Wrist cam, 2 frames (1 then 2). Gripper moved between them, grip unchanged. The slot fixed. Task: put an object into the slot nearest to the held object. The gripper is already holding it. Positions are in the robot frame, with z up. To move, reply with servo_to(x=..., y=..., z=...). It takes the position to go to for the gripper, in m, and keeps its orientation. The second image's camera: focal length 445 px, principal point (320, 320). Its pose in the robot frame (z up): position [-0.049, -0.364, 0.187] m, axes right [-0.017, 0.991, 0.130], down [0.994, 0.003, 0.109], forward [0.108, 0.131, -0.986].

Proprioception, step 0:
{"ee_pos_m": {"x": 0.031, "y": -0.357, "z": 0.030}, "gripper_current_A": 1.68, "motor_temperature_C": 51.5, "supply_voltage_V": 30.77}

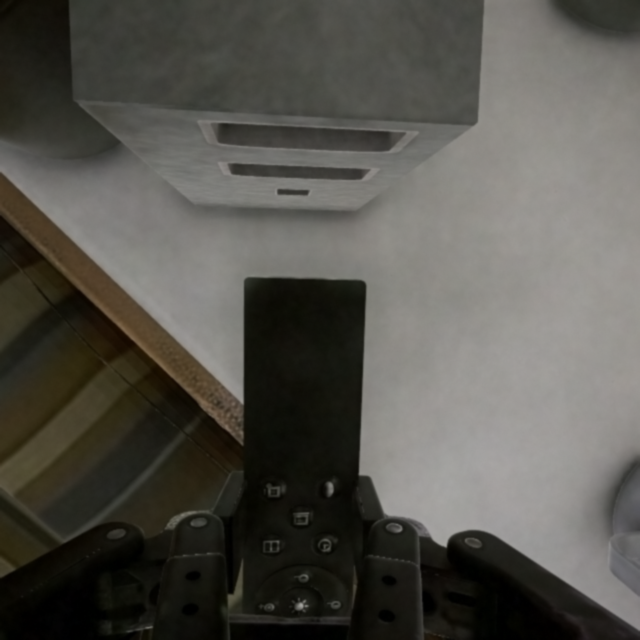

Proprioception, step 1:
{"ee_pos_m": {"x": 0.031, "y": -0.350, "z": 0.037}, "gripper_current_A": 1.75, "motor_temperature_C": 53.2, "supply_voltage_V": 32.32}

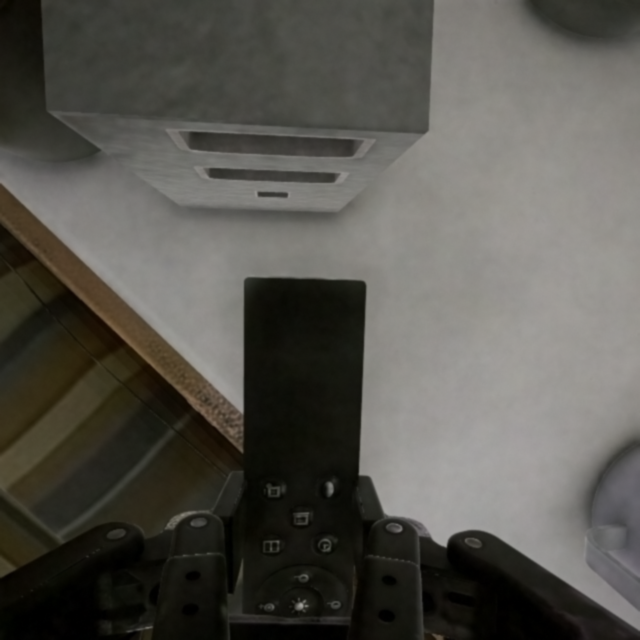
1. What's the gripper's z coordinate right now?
0.037
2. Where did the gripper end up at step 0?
{"x": 0.031, "y": -0.357, "z": 0.030}
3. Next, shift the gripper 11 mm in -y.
servo_to(x=0.031, y=-0.361, z=0.037)
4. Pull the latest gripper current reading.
1.75 A
